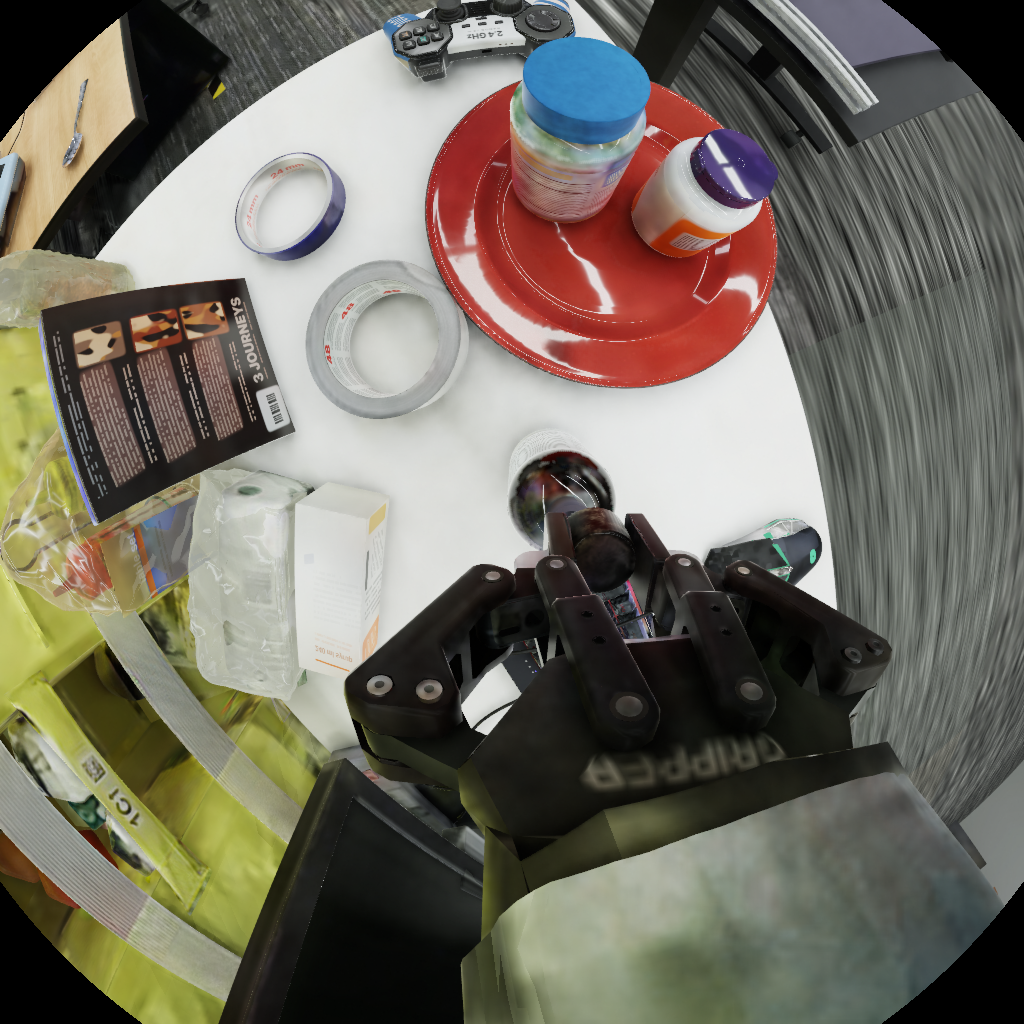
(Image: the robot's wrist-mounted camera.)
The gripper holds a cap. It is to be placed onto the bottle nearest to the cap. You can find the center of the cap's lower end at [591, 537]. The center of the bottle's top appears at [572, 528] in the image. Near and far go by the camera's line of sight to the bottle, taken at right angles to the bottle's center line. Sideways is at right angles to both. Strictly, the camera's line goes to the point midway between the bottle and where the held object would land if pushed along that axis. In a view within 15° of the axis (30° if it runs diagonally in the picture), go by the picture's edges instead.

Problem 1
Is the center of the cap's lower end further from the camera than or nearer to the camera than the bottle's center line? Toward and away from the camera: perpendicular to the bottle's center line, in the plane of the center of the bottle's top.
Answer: nearer
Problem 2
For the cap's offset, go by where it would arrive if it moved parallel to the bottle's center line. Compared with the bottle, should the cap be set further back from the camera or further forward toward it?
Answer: Further back
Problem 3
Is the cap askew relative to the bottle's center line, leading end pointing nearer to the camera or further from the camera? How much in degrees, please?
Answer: nearer, 6 degrees
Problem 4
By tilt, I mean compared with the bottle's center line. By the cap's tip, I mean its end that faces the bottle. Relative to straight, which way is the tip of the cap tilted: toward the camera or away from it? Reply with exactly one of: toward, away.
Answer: toward
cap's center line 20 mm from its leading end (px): [601, 564]
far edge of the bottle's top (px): [580, 548]
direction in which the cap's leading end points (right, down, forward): [-0.01, -0.41, 0.91]
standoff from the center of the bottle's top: 26.4 mm
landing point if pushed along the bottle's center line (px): [581, 516]
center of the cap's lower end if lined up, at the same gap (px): [580, 551]
